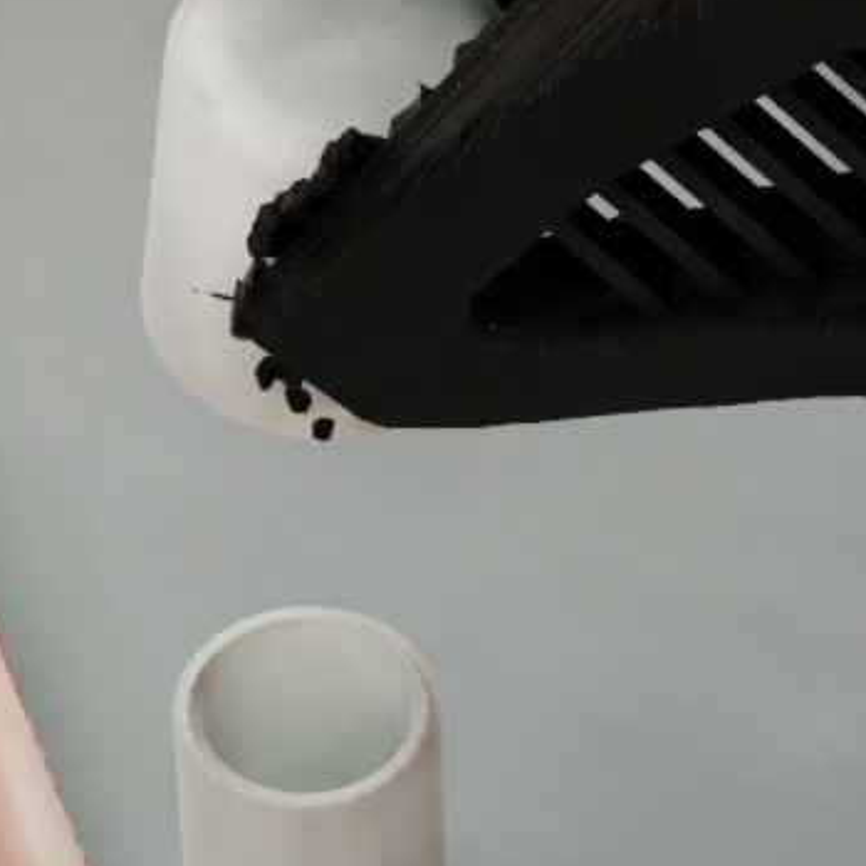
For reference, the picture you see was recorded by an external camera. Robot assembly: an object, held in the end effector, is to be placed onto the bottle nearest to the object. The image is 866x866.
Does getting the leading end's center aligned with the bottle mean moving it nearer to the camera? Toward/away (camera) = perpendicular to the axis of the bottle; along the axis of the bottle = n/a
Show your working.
Leading end at (315, 305), bottle at (306, 710)
Gap along the axis ≈ 39.1 mm
Pushed straight on, it lands at (333, 671)
Its miss has a component of 37.2 px further from the camera
Scale that way ≈ 11.07 px/mm
Offset = 37.2 / 11.07 = 3.4 mm
Final answer: yes
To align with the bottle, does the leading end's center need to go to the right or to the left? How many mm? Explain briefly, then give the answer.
Leading end at (315, 305), bottle at (306, 710)
Gap along the axis ≈ 39.1 mm
Pushed straight on, it lands at (333, 671)
Its miss has a component of 29.0 px to the right
Scale that way ≈ 14.25 px/mm
Offset = 29.0 / 14.25 = 2.0 mm
Final answer: left, 2.0 mm
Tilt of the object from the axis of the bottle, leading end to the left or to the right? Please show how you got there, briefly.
Leading end at (315, 305)
20 mm back along its center line: (339, 107)
If it were straight, that would be at (305, 105)
The difference has a component of 33.5 px to the right
At about 15.21 px/mm, that's 33.5 / 15.21 = 2.2 mm
Its back end leans asin(2.2 / 20) = 6° that way, so its leading end points to the left
Final answer: left
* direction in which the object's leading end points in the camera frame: [-0.03, 0.66, 0.75]
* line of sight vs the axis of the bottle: 39 degrees
